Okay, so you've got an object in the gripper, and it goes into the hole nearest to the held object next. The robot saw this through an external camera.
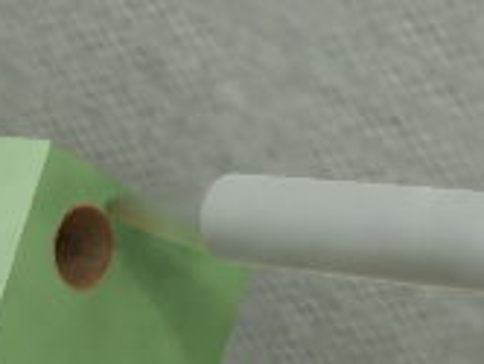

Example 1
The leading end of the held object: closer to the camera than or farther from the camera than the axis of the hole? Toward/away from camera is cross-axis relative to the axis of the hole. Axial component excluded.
Farther
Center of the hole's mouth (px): [83, 247]
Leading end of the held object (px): [110, 206]
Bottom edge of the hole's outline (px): [79, 289]
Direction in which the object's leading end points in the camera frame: [-0.76, -0.06, 0.64]
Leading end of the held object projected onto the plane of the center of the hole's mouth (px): [94, 205]
